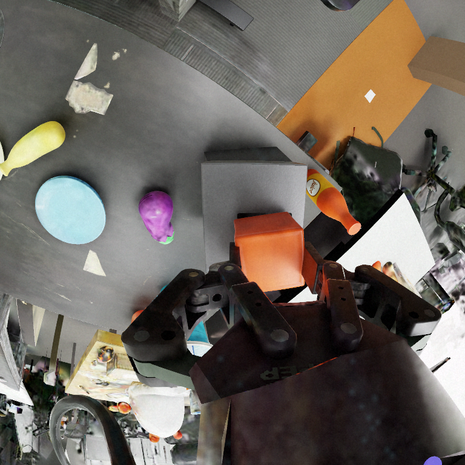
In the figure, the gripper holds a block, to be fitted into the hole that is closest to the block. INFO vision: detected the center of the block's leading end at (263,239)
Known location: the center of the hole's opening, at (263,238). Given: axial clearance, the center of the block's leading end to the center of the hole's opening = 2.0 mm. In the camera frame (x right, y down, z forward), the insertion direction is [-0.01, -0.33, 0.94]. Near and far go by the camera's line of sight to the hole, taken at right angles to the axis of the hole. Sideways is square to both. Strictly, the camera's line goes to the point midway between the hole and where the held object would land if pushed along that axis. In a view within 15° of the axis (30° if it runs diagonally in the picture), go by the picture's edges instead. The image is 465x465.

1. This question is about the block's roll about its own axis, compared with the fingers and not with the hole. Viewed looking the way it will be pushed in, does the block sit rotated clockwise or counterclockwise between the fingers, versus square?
counterclockwise

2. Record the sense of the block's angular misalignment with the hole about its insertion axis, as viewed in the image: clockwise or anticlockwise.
anticlockwise

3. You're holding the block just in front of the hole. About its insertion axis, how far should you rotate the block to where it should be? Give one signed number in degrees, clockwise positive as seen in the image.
+8°

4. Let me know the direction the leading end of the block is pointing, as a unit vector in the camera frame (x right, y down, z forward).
[-0.01, -0.35, 0.94]

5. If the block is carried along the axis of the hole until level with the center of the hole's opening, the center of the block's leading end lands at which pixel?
(263,239)
